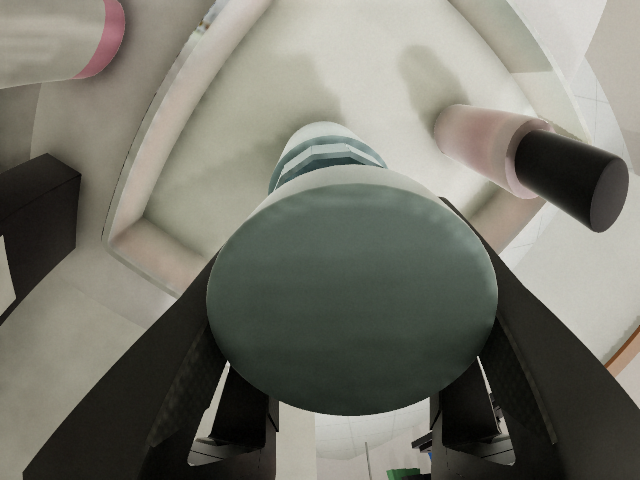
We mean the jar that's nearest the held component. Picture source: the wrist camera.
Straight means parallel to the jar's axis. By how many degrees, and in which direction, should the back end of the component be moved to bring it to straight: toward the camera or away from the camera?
6°, away from the camera
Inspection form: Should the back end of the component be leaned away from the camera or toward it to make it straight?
The back end should be leaned 6° away from the camera.
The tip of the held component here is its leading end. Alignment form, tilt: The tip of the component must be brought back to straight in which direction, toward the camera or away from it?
The tip must be brought back 6° toward the camera.
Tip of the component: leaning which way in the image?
Right
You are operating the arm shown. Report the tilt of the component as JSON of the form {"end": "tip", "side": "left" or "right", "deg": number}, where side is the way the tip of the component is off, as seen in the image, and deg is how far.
{"end": "tip", "side": "right", "deg": 6}
